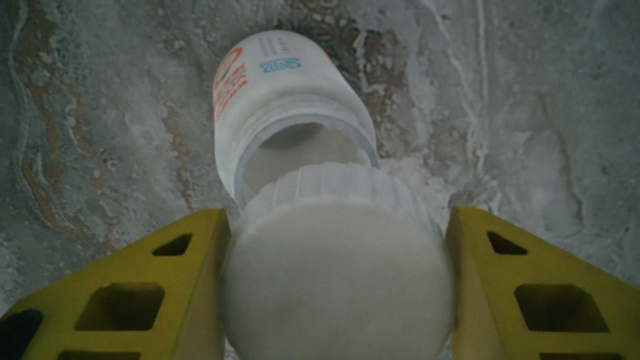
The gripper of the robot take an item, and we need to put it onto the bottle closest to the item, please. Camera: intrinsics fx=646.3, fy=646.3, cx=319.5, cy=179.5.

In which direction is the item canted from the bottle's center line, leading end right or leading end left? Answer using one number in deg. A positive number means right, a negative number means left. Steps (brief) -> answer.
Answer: Leading end at (336, 264)
10 mm back along its center line: (337, 290)
If it were straight, that would be at (347, 294)
The difference has a component of 8.5 px left
At about 5.67 px/mm, that's 8.5 / 5.67 = 1.5 mm
Its tail end leans asin(1.5 / 10) = 9° that way, so its leading end points right
Answer: 9
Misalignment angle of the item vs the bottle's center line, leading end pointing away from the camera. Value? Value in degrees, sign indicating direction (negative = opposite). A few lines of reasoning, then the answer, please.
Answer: Leading end at (336, 264)
10 mm back along its center line: (337, 290)
If it were straight, that would be at (347, 294)
The difference has a component of 6.1 px towards the camera
At about 4.65 px/mm, that's 6.1 / 4.65 = 1.3 mm
Its tail end leans asin(1.3 / 10) = 7° that way, so its leading end points away from the camera
Answer: 7
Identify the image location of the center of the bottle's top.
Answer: (308, 184)
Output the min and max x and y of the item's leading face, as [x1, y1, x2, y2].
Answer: [229, 161, 445, 356]
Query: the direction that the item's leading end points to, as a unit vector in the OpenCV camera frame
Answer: [0.02, -0.34, 0.94]
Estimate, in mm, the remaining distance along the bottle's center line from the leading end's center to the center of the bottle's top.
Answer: 35.0 mm
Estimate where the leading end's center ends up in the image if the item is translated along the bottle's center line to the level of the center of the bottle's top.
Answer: (309, 187)
